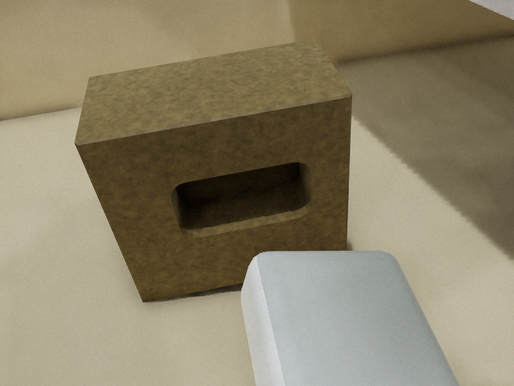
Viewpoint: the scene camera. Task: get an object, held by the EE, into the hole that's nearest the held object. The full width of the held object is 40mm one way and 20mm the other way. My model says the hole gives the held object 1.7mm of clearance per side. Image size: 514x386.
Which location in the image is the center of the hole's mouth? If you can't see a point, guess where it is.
(244,201)
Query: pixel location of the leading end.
(315,267)
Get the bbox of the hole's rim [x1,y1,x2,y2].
[167, 159, 312, 240]
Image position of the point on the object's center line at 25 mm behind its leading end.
(344,356)
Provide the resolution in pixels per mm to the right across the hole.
3.2
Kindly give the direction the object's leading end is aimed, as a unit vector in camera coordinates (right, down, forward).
[-0.18, -0.68, 0.71]
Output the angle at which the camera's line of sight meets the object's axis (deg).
55°
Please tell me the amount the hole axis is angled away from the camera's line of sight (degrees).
42°
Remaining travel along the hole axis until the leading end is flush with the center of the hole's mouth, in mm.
31.9 mm
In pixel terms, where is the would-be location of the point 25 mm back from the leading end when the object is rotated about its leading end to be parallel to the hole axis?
(344,352)
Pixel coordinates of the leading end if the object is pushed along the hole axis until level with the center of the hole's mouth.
(288,191)
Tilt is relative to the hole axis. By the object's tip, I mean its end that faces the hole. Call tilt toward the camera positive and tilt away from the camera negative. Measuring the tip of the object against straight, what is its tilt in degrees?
+4°
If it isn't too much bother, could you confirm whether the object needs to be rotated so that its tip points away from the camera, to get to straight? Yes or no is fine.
Yes
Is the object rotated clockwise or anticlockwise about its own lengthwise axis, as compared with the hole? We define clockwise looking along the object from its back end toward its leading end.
Clockwise
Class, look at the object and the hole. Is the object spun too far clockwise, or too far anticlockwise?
clockwise
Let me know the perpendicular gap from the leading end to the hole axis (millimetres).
14.3 mm
